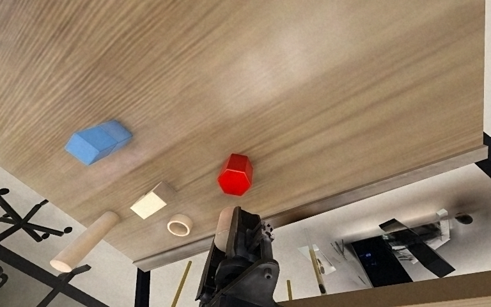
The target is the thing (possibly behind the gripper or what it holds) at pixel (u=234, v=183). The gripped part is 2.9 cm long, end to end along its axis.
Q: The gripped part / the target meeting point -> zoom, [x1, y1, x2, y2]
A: [180, 130, 290, 240]
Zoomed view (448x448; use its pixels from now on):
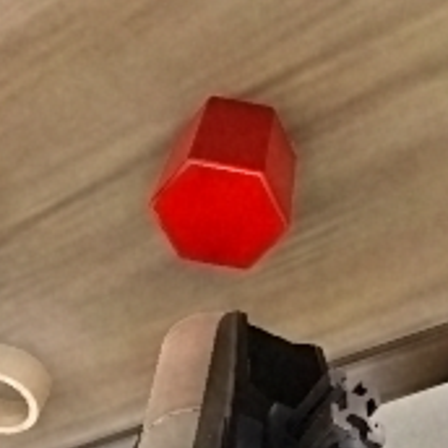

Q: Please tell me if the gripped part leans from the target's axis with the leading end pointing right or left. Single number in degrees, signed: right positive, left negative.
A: -3

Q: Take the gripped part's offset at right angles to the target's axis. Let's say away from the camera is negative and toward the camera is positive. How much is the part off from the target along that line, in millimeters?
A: -13.1 mm

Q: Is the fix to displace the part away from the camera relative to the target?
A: No

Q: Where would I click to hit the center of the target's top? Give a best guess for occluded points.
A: (219, 218)

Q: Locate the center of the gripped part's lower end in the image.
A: (218, 353)

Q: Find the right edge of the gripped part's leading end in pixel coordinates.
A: (273, 364)

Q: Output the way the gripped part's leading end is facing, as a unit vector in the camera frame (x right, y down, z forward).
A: [0.03, -0.40, 0.92]

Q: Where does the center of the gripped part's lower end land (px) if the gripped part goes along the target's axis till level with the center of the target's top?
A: (237, 258)

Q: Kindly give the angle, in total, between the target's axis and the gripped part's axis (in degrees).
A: 5 degrees
